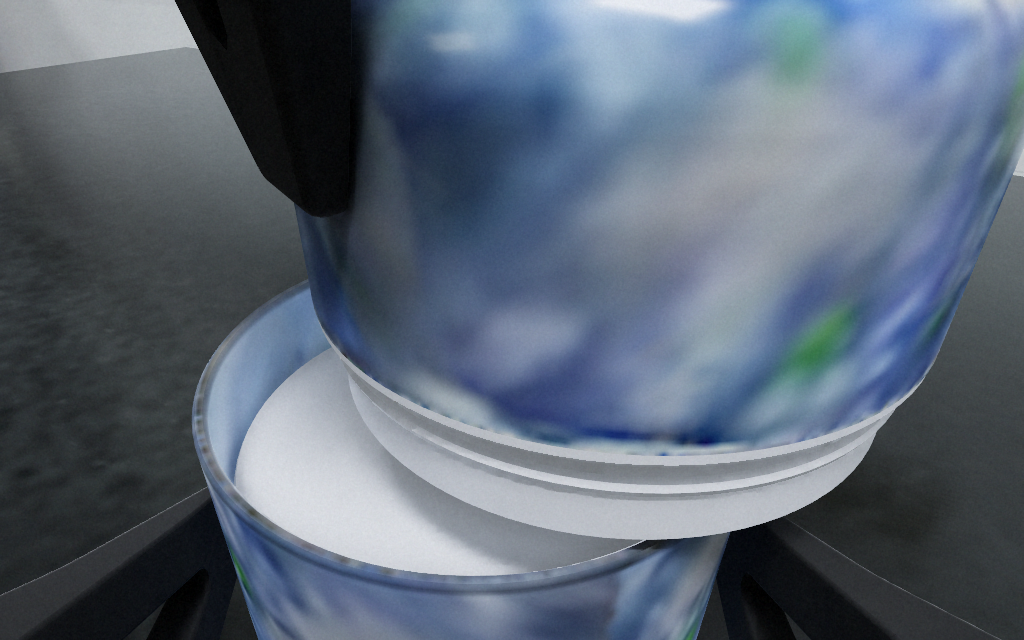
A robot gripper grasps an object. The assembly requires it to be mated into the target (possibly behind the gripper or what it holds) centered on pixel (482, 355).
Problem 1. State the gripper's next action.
Move the object 0.0196 m to the left and 0.0027 m nearer to the camera. Then guide it straight in.
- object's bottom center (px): x=602, y=340
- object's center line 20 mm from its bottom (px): x=612, y=228
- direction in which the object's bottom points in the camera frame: [0.00, 0.85, 0.52]
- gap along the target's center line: 0.0025 m
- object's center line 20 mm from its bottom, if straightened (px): x=615, y=228
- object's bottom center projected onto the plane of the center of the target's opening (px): x=601, y=353
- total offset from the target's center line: 0.0197 m
